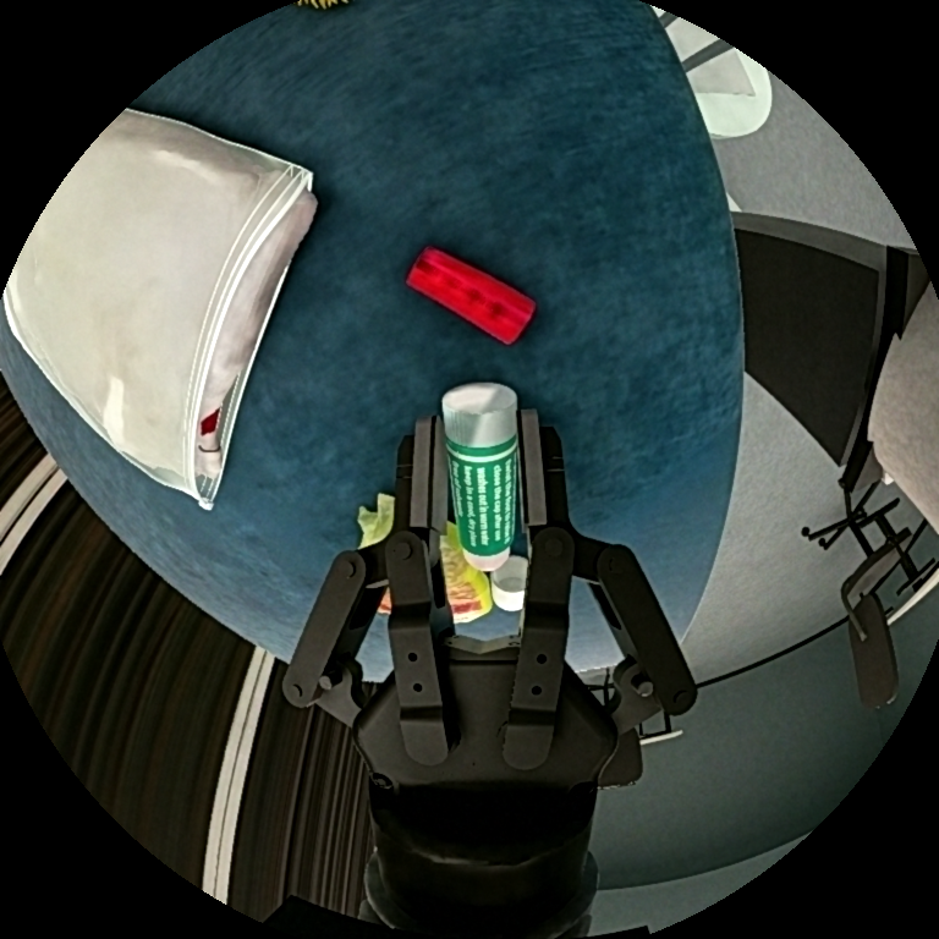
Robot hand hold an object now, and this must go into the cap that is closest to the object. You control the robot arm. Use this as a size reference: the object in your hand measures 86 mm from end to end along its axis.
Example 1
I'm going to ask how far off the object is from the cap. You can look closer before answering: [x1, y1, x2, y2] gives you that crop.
[390, 430, 640, 680]
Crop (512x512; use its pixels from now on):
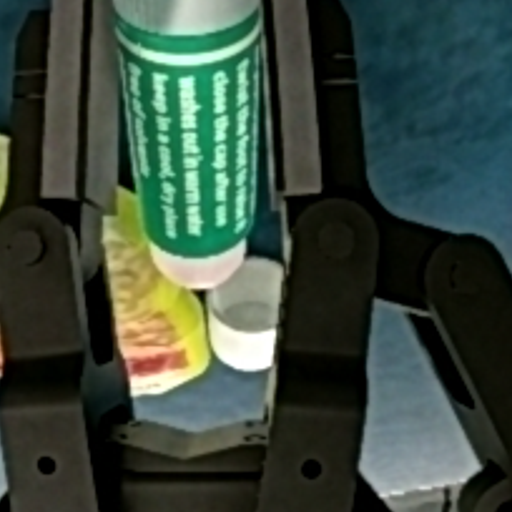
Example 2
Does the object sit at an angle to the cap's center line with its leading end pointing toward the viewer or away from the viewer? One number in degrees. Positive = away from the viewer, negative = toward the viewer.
-3
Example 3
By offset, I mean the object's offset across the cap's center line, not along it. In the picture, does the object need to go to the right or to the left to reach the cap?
It needs to go to the right.
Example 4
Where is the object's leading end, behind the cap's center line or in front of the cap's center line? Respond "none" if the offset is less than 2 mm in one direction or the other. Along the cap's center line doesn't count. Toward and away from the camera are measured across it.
In front
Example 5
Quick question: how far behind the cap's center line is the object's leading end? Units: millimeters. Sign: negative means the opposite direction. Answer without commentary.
-8.7
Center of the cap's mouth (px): (252, 293)
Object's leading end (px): (198, 258)
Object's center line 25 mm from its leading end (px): (195, 187)
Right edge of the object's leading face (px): (237, 258)
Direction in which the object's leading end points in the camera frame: [0.06, 0.80, 0.60]
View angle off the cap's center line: 32°
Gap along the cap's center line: 29.9 mm
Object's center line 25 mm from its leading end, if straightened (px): (195, 192)
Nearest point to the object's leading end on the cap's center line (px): (256, 230)
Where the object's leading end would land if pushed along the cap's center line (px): (201, 319)
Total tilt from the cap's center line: 3°
